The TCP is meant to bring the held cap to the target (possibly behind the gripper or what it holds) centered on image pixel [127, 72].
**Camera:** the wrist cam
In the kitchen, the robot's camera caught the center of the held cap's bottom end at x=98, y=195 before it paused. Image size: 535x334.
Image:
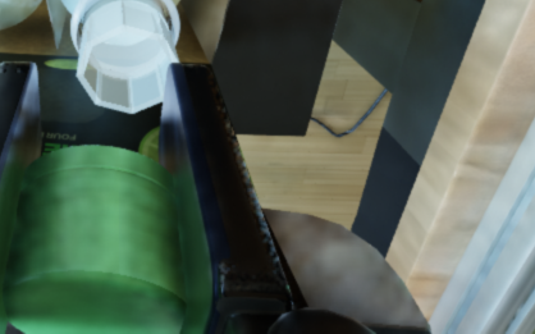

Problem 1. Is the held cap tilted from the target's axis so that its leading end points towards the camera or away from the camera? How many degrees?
Towards, 10.7 degrees
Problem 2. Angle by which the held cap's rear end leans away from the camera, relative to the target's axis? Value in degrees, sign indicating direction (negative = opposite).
10.7
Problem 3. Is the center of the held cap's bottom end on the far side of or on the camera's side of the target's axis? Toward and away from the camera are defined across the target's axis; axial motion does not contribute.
Far side
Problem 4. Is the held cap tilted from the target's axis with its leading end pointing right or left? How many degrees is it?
Right, 1.0 degrees
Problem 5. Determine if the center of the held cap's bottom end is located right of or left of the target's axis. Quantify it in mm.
Left, 5.7 mm
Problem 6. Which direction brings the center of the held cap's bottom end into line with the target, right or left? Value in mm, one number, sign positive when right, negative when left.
5.7
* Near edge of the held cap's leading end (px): x=94, y=144
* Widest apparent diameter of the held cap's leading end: 160 px
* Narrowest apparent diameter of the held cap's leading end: 90 px
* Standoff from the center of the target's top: 21.9 mm
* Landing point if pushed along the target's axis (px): x=100, y=111
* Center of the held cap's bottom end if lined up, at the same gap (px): x=133, y=148
